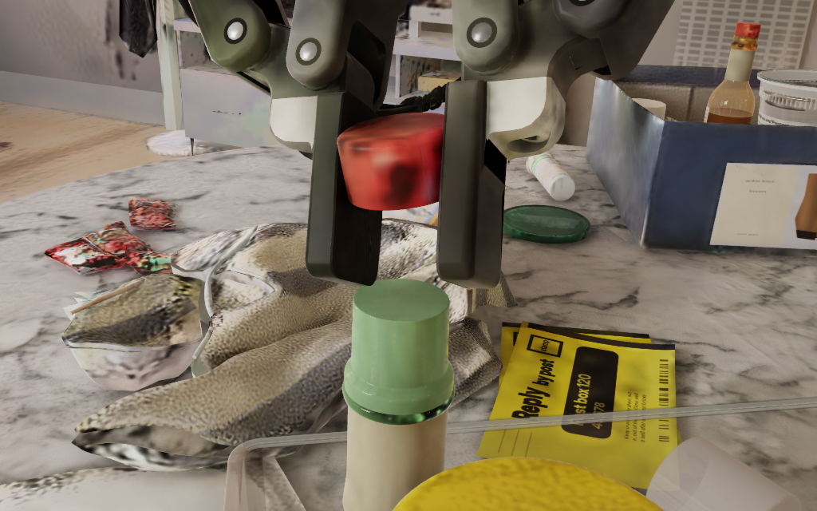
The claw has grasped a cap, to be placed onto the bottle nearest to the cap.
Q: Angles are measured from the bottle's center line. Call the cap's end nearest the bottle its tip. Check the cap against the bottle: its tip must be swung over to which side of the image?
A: Left
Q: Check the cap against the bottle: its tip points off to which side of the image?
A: Right
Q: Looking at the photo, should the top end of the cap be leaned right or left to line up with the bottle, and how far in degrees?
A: Right, 9°
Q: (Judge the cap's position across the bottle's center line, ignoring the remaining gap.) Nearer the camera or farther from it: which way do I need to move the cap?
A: Farther from it.
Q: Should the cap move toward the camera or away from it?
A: away
